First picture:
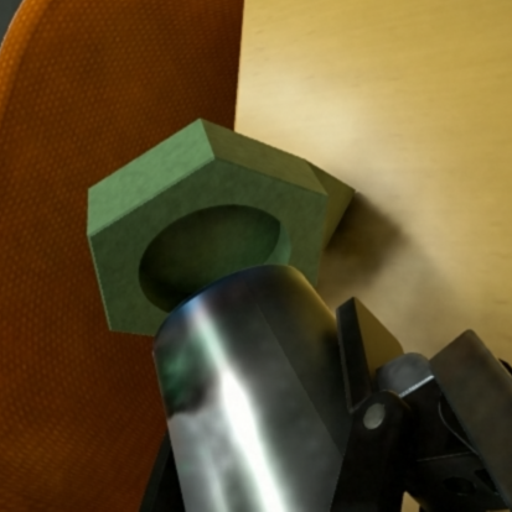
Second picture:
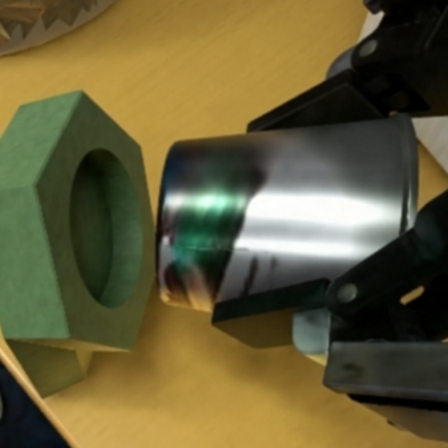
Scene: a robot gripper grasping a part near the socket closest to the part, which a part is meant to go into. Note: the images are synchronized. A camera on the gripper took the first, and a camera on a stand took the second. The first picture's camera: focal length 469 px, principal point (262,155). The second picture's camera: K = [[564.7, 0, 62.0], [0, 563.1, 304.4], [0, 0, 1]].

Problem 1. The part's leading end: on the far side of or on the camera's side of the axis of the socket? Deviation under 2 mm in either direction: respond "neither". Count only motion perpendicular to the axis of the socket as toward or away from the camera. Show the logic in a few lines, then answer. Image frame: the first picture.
The first picture: leading end at (230,312), socket at (217,265)
The second picture: leading end at (167,223), socket at (110,229)
Let g be the gap along the axis, d the offset away from the first picture's camera, and s the offset to the right in the first picture
s ≈ -0.3 mm
In the first picture it looks 15.7 mm out along the axis: 0.73 g + 0.68 d = 15.7
In the second picture it looks 0.3 mm across the axis (down is positive): 0.93 d - 0.37 s = 0.3
Solving: g = 21.3 mm, d = 0.2 mm
Answer: neither

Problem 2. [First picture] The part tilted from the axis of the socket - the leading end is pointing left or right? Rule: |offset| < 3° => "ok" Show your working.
Leading end at (230,312)
50 mm back along its center line: (306,476)
If it were straight, that would be at (276,477)
The difference has a component of 30.0 px right
At about 4.01 px/mm, that's 30.0 / 4.01 = 7.5 mm
Its rear end leans asin(7.5 / 50) = 9° that way, so its leading end points left
Answer: left

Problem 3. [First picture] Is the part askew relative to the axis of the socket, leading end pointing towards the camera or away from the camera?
towards
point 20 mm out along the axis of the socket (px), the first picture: (230,309)
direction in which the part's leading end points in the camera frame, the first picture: [-0.44, -0.65, 0.62]
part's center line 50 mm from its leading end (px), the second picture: (331,230)
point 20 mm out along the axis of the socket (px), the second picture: (163,223)
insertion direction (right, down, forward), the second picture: [-0.85, 0.03, 0.52]
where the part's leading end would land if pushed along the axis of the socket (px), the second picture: (109,230)
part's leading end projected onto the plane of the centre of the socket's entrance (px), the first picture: (217,266)

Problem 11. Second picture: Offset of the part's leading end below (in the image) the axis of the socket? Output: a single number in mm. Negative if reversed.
0.3

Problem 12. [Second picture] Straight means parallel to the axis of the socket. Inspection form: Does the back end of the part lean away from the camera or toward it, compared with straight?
The back end leans 13° away from the camera.
